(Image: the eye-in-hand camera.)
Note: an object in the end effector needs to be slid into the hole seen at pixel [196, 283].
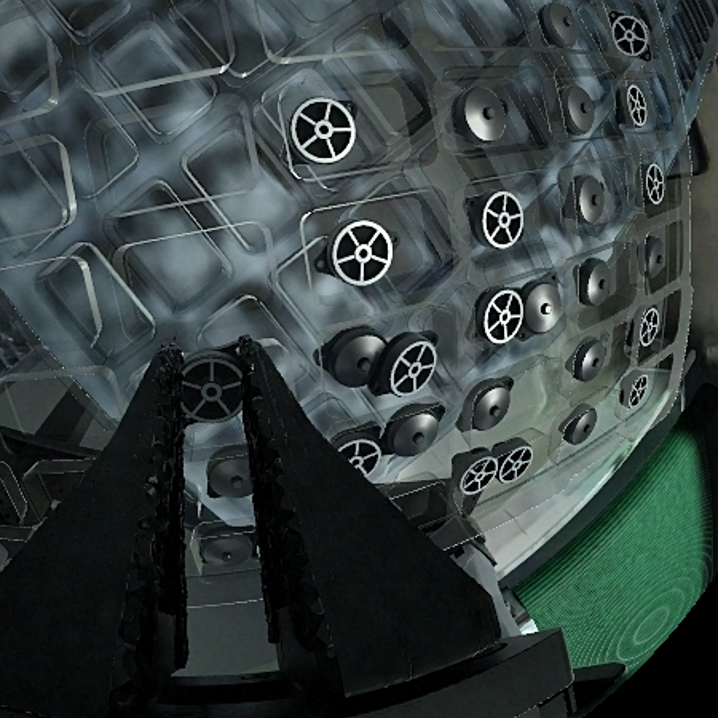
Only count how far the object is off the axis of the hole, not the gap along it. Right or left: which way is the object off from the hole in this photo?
It's off to the right.
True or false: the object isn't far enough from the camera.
False
